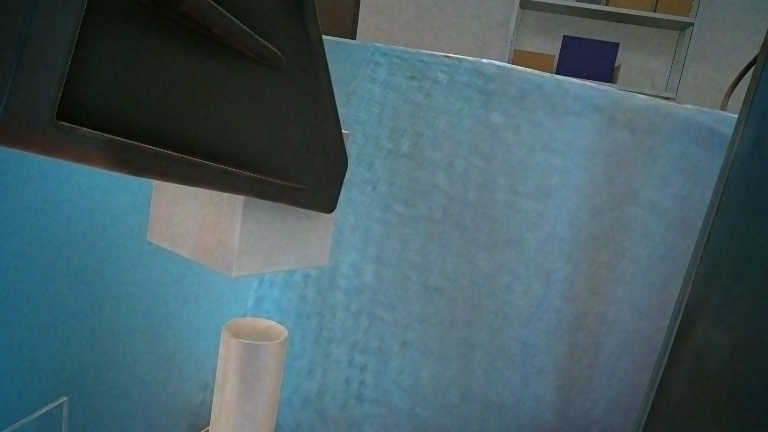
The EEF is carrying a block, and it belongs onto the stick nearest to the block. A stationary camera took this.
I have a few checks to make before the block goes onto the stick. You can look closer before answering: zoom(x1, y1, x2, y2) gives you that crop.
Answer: zoom(90, 130, 340, 380)
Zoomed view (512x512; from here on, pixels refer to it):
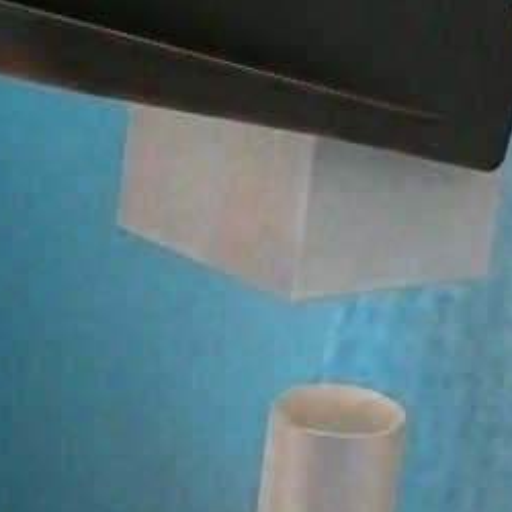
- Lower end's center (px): [304, 253]
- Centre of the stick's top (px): [339, 407]
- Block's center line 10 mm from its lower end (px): [318, 162]
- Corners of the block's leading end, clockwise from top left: [113, 226], [316, 212], [488, 279], [289, 306]
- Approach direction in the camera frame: [-0.17, 0.97, 0.19]
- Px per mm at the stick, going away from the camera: 3.4
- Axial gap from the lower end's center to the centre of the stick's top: 18.1 mm
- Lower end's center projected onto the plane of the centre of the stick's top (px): [284, 411]
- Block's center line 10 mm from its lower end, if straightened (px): [316, 162]
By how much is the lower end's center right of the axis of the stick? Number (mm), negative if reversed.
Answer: -5.9
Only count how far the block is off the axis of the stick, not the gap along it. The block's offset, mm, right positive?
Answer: -5.9 mm
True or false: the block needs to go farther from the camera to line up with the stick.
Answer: True
